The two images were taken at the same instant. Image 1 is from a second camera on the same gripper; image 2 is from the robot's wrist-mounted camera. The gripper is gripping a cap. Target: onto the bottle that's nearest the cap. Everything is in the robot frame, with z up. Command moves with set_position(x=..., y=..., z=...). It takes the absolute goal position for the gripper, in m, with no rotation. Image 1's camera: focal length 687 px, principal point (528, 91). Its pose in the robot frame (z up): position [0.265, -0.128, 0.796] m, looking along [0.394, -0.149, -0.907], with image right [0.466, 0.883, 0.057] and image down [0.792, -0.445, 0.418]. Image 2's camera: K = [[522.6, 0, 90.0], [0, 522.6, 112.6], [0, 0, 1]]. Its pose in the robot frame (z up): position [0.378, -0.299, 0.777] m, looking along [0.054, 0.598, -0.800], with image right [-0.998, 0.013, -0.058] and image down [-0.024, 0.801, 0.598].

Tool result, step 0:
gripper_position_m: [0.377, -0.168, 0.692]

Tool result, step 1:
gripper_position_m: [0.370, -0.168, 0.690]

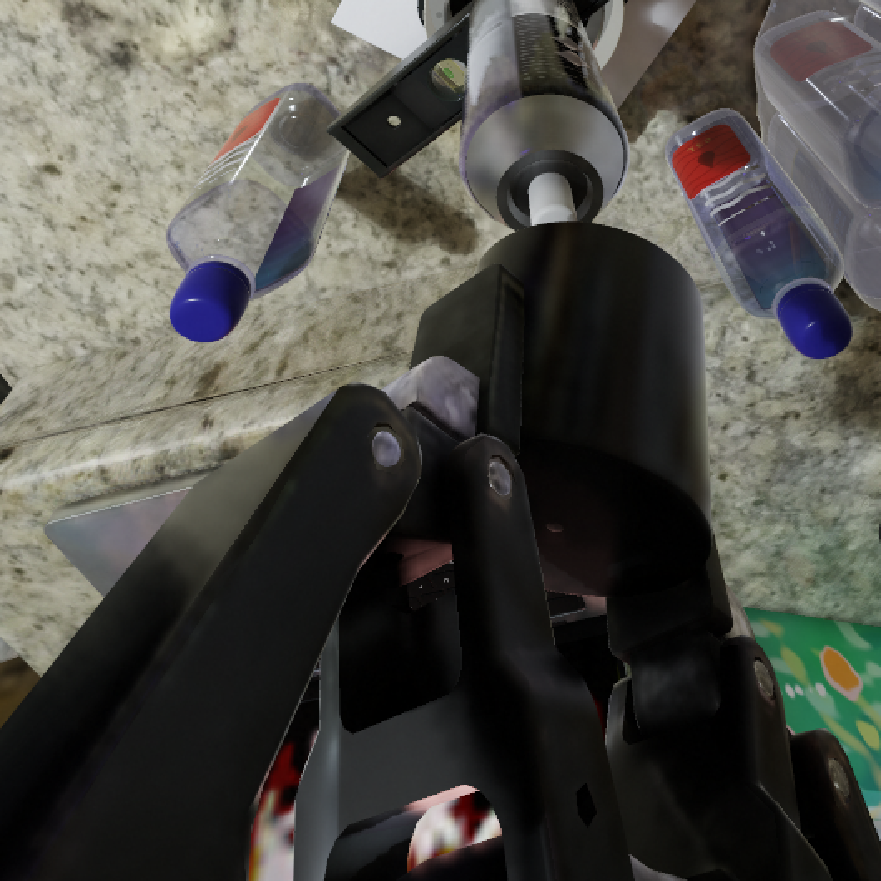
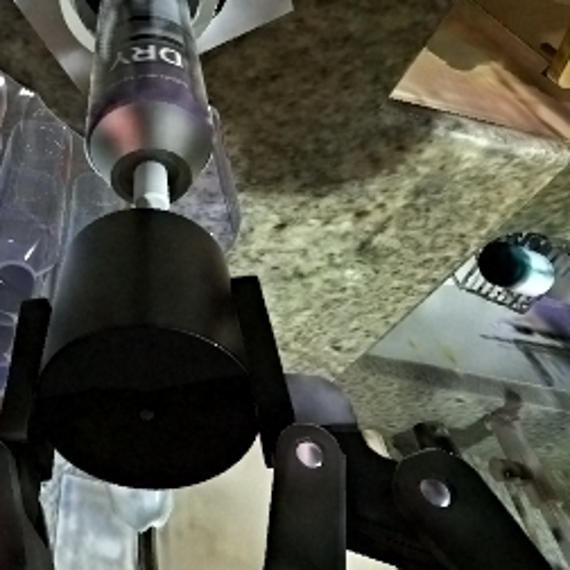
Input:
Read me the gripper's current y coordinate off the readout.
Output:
-0.168
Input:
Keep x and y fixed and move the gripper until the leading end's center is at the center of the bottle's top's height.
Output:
set_position(x=0.370, y=-0.168, z=0.662)
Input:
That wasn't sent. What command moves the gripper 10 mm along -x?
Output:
set_position(x=0.360, y=-0.168, z=0.690)
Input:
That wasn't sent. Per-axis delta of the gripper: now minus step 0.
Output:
[-0.007, 0.000, -0.002]
